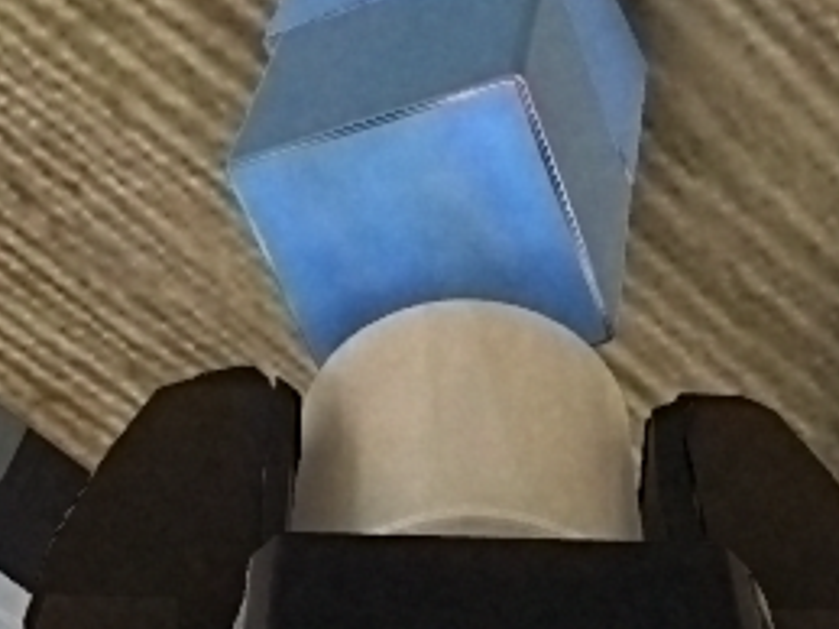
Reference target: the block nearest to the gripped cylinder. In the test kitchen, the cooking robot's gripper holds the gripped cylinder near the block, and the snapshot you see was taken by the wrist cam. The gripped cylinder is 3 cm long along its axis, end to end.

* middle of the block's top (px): (423,254)
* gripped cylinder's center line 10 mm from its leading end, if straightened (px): (451,501)
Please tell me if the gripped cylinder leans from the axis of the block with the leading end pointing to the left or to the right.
left
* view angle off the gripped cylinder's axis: 36 deg
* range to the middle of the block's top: 22.1 cm
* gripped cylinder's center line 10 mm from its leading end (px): (465,504)
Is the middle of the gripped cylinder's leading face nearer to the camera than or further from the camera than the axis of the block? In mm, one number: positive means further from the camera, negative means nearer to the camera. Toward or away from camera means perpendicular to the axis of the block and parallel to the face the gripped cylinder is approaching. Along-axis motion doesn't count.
7.5
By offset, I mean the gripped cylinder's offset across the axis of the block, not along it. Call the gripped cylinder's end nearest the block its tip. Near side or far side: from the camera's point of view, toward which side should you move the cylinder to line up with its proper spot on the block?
Near side
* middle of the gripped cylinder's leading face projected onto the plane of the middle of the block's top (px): (483,336)
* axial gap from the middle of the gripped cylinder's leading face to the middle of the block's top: 16.7 mm
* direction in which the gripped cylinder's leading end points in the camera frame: [-0.02, -0.55, 0.84]
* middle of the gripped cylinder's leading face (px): (464,435)
